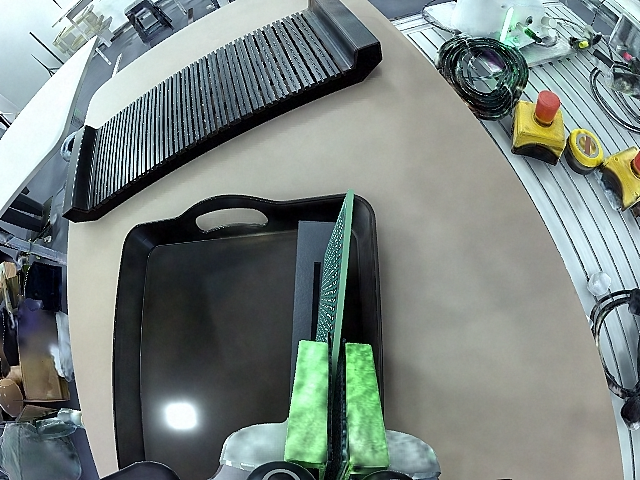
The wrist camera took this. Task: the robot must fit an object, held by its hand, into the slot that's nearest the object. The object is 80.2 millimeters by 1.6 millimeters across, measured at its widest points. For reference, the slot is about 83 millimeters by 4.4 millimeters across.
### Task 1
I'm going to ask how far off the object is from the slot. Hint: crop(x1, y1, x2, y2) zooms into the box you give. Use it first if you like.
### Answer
crop(170, 180, 470, 480)
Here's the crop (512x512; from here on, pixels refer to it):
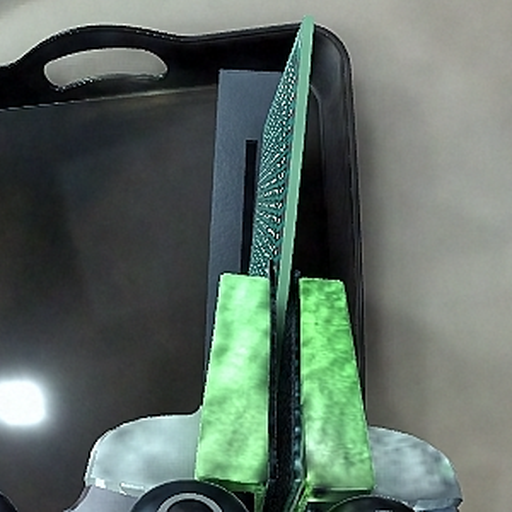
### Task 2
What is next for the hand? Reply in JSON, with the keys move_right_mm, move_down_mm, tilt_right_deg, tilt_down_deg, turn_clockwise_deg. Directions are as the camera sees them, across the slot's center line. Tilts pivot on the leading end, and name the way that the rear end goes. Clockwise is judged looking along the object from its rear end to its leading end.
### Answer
{"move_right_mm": -2.9, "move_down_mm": 6.2, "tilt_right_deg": 1, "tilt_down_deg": -1, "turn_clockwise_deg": -3}
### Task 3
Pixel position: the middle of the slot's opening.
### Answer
[247, 251]
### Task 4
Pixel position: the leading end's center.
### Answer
[255, 235]
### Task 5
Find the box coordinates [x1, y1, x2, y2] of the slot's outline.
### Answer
[236, 139, 258, 359]
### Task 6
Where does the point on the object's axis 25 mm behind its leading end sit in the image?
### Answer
[257, 239]
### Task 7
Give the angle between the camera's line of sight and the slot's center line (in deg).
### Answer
5
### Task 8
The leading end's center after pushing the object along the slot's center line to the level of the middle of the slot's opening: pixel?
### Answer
[254, 234]
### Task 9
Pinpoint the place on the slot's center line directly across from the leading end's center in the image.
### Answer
[247, 251]
